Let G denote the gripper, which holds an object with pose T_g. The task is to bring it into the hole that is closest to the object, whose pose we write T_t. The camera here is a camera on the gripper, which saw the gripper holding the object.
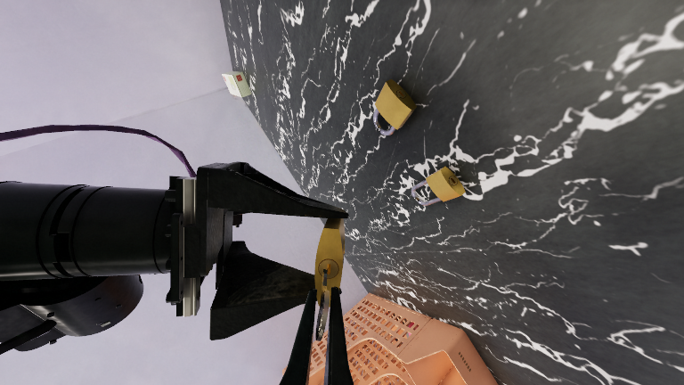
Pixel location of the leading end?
[325, 270]
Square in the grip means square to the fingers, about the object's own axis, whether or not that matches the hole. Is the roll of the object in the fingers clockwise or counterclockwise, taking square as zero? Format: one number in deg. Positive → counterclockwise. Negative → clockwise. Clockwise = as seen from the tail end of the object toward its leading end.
-6
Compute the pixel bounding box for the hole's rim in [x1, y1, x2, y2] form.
[326, 263, 330, 274]
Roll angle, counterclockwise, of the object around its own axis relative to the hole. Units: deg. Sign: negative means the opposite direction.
-7
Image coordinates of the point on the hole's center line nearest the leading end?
[328, 271]
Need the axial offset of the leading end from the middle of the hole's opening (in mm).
3.0 mm
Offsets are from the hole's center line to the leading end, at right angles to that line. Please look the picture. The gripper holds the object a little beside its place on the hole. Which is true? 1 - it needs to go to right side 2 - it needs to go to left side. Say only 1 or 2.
1
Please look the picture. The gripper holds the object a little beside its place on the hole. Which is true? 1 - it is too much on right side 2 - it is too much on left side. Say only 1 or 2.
2
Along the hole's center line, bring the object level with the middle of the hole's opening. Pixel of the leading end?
[325, 268]
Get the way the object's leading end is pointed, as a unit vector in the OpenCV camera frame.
[-0.04, -0.24, 0.97]
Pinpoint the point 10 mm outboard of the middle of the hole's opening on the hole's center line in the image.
[326, 277]
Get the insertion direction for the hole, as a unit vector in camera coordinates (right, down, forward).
[0.05, -0.13, 0.99]
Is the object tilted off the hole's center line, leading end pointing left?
Yes
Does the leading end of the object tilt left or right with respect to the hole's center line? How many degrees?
Left, 6°
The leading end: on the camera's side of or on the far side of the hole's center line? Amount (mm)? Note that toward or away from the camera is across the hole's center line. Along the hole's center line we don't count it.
Camera's side, 0.1 mm
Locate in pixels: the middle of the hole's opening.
[328, 269]
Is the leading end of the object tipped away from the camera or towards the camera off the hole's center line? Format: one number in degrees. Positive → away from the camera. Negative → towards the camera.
-5
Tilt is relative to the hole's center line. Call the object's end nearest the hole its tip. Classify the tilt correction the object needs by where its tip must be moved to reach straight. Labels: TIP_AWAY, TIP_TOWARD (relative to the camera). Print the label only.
TIP_AWAY
